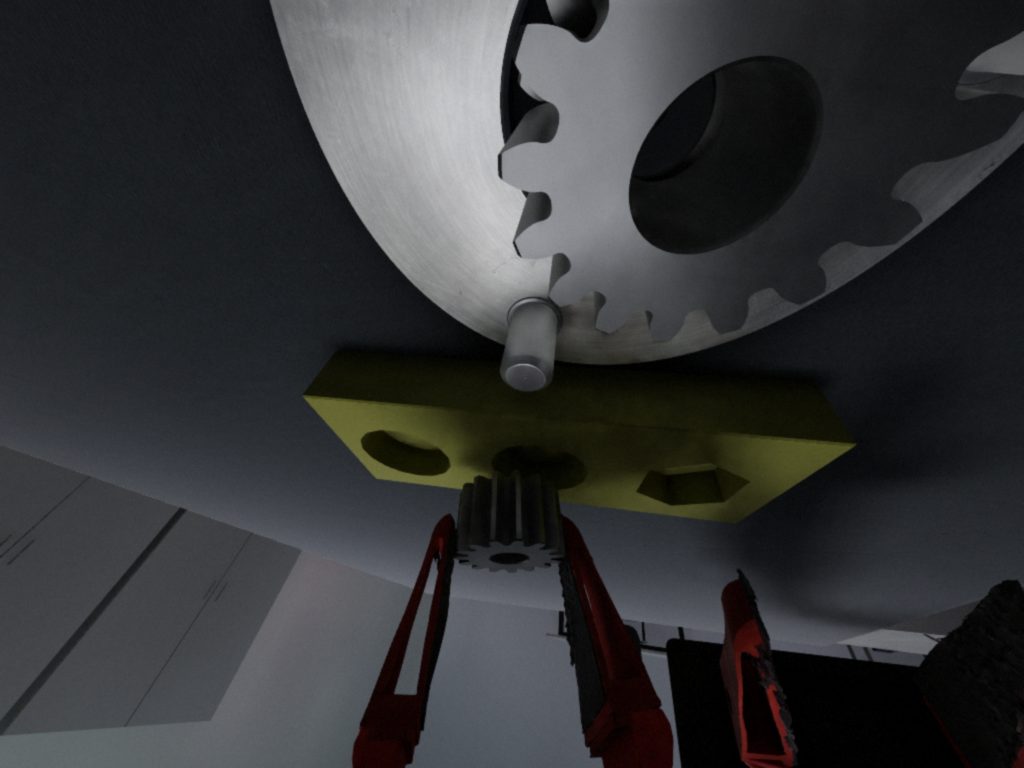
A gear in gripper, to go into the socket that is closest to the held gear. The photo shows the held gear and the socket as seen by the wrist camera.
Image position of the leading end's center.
(509, 493)

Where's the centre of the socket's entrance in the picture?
(538, 470)

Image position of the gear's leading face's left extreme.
(460, 493)

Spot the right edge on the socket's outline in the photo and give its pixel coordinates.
(587, 477)

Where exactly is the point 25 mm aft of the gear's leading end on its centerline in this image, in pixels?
(509, 557)

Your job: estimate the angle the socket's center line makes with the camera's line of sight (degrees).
64 degrees

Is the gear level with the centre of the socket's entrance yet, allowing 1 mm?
no

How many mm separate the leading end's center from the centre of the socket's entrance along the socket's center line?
11.0 mm

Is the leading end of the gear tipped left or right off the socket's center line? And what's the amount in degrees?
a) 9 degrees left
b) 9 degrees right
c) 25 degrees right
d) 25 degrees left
a

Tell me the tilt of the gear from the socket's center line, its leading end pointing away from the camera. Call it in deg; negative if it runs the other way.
3

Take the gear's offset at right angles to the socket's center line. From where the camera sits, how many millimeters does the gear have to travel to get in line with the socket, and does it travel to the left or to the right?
11.5 mm, to the right

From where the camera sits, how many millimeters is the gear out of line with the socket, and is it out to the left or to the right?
11.5 mm, to the left

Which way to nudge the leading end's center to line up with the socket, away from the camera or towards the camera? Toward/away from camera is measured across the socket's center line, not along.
towards

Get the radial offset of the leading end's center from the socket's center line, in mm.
12.2 mm
